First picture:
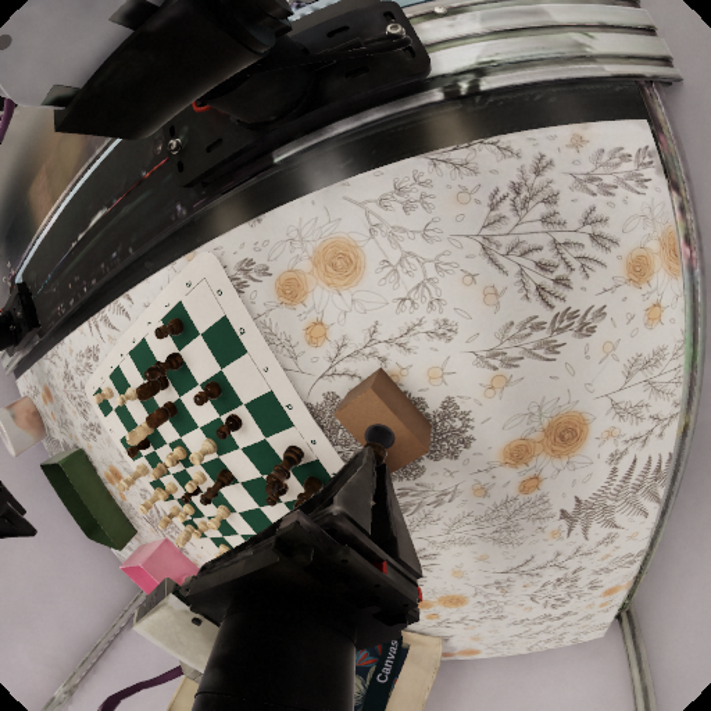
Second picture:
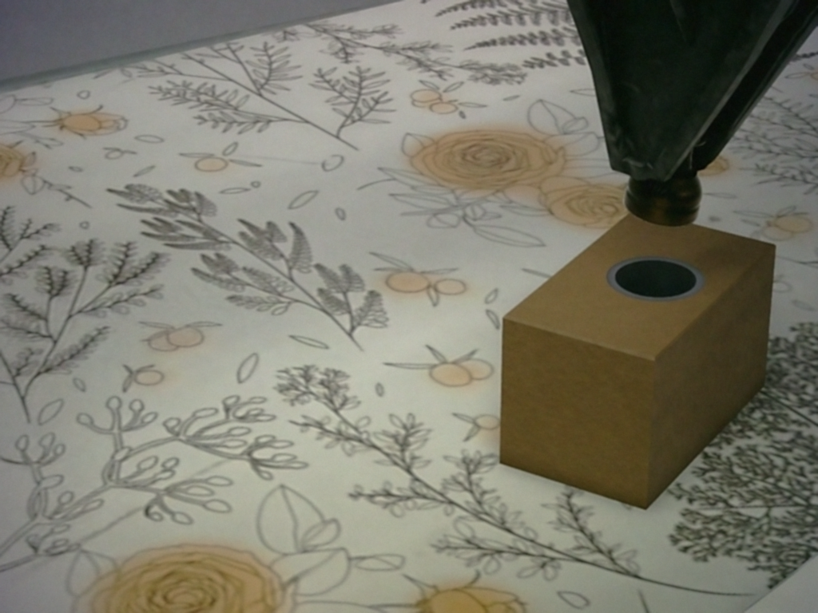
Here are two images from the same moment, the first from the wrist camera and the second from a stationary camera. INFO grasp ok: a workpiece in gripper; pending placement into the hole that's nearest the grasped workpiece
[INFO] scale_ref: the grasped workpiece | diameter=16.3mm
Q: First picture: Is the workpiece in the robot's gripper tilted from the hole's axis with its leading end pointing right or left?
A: Right
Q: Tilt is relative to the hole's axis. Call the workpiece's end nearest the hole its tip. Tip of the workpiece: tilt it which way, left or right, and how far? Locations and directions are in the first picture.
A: 2° to the left
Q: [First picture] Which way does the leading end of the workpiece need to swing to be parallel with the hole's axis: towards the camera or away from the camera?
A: Away
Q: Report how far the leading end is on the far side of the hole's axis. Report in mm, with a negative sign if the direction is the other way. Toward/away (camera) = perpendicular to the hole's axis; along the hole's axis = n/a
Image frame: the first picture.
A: 0.2
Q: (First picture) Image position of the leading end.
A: x=374, y=451
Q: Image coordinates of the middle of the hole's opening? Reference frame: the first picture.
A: x=379, y=437
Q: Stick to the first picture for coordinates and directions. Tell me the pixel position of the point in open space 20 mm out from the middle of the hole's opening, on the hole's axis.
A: x=373, y=454
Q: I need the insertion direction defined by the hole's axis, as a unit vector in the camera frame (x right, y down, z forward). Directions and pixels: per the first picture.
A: [0.25, -0.33, 0.91]
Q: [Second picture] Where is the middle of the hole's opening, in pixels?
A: x=655, y=278
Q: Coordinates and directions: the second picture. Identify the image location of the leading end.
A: x=660, y=209
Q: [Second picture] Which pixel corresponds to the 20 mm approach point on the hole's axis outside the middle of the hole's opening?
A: x=660, y=194
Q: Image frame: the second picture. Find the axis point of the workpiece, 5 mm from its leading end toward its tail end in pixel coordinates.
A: x=665, y=188
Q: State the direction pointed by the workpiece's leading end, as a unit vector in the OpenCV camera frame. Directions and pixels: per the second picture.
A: [-0.16, 0.85, 0.50]
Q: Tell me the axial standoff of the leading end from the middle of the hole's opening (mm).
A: 16.6 mm
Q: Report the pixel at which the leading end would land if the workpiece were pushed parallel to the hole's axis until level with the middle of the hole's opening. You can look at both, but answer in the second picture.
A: x=656, y=278
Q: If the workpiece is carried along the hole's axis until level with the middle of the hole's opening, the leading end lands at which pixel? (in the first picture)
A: x=379, y=437
